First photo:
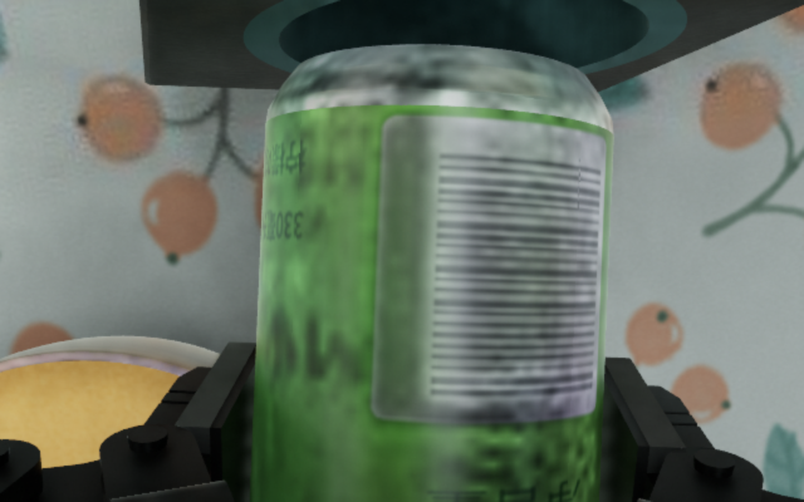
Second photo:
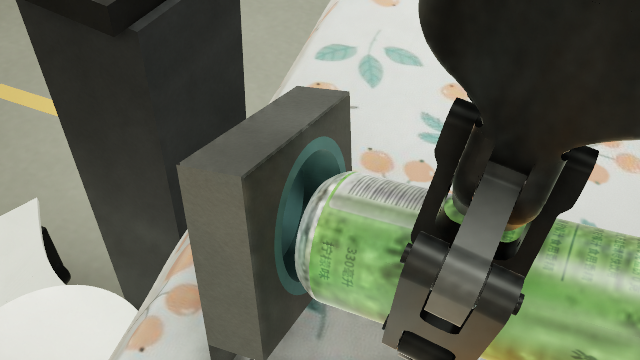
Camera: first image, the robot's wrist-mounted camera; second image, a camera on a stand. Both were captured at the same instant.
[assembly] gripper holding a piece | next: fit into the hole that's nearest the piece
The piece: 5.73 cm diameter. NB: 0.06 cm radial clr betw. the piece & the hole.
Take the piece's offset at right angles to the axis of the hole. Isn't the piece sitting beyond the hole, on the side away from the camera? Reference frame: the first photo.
Yes
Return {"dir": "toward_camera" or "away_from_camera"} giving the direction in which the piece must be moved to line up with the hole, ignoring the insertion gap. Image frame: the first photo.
{"dir": "toward_camera"}
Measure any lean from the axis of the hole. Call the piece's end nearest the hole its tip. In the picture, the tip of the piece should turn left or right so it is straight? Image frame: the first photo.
left
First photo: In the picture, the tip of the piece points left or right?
right
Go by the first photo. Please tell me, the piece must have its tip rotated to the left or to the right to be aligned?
To the left.
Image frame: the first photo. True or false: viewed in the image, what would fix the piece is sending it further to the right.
True
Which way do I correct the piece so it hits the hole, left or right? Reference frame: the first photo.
right
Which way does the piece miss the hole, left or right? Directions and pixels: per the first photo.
left
